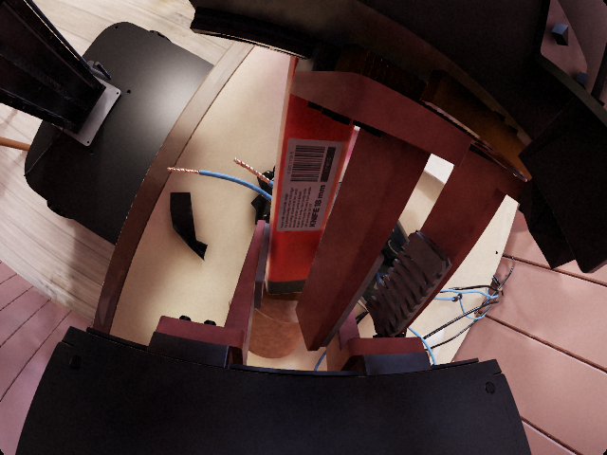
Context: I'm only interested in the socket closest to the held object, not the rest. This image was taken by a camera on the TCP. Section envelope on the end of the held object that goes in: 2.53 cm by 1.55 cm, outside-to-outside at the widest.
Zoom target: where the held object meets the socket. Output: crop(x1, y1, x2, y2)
crop(200, 170, 390, 360)
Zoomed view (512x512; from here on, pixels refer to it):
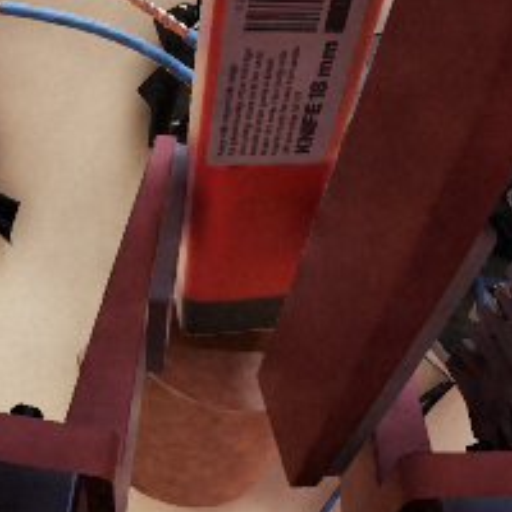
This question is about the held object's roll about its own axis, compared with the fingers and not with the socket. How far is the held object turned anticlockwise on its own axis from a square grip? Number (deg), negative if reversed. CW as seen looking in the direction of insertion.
13
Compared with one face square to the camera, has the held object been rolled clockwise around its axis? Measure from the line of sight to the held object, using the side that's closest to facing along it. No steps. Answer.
no
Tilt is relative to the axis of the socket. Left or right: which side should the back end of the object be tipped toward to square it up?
Right
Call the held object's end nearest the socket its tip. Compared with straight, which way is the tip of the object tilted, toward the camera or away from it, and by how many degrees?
Away from the camera, 15°
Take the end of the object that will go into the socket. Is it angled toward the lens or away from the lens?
Away from the lens
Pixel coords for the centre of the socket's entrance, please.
(226, 325)
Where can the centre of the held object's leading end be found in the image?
(229, 309)
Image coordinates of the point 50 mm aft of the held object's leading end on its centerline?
(259, 156)
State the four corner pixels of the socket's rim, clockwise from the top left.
(168, 297), (269, 305), (284, 353), (177, 347)
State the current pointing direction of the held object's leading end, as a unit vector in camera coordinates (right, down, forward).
[-0.16, 0.72, 0.67]
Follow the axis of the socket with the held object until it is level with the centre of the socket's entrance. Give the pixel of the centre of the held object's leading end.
(224, 320)
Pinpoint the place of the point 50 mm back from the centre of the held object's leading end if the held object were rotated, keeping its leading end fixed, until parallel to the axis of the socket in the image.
(301, 131)
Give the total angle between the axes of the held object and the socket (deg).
16°
